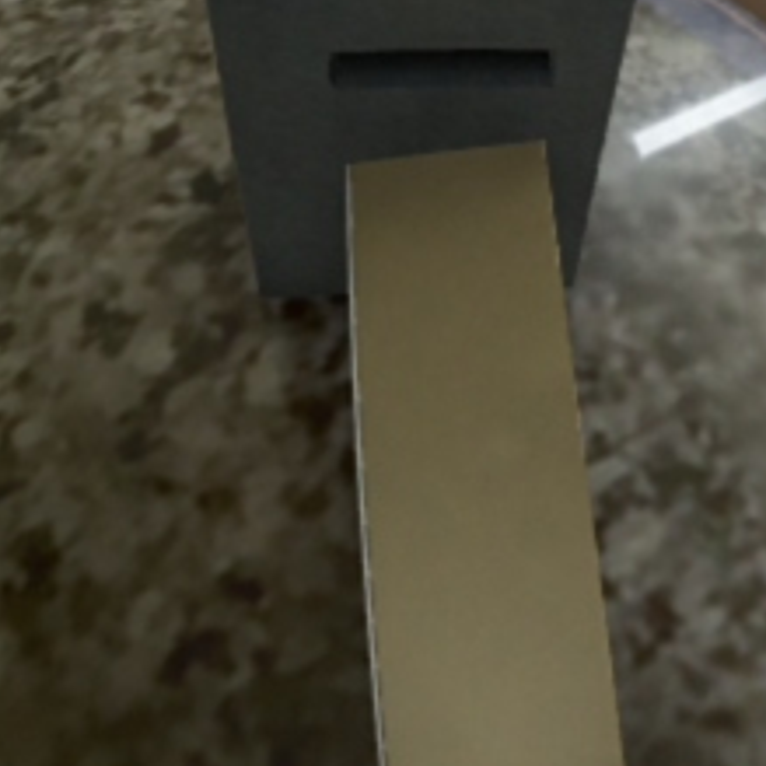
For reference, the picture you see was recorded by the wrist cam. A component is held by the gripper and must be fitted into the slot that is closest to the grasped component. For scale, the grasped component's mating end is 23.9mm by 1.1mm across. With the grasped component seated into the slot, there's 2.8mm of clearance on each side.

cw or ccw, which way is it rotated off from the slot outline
ccw

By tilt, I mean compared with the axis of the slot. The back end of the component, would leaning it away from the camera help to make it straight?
No

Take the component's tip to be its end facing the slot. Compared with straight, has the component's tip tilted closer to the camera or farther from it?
Closer to the camera.

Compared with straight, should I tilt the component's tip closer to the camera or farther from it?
Farther from the camera.
